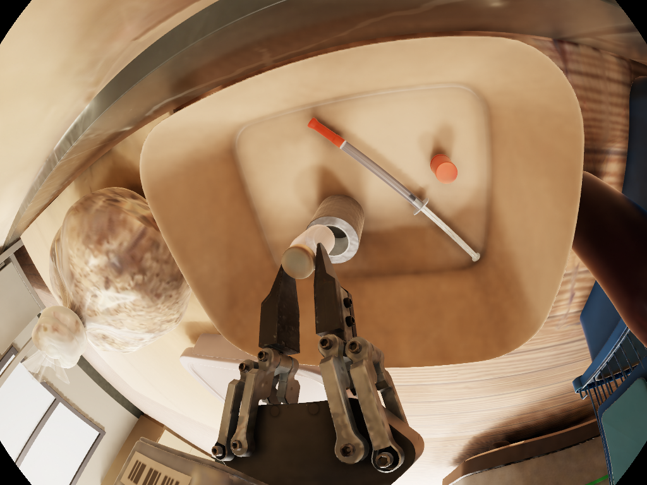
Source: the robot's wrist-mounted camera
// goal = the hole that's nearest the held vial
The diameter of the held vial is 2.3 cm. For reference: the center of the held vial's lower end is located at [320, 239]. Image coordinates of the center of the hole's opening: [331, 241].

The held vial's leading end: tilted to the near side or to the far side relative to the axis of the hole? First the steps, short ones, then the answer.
Leading end at [320, 239]
50 mm back along its center line: [298, 262]
If it were straight, that would be at [300, 282]
The difference has a component of 15.1 px to the near side
At about 1.27 px/mm, that's 15.1 / 1.27 = 11.9 mm
Its back end leans asin(11.9 / 50) = 14° that way, so its leading end points to the far side
Answer: far side
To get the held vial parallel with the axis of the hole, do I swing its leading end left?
yes
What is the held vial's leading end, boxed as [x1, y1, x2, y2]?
[305, 224, 335, 253]
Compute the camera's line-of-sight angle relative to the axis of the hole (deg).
33°
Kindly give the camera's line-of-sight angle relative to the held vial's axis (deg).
21°
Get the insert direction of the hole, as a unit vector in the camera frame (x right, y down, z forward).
[0.23, -0.52, 0.83]
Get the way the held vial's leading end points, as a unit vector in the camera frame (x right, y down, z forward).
[0.24, -0.28, 0.93]
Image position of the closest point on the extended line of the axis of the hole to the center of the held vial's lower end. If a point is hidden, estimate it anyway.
[330, 243]
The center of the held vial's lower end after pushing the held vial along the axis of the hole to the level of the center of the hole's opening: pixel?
[321, 237]
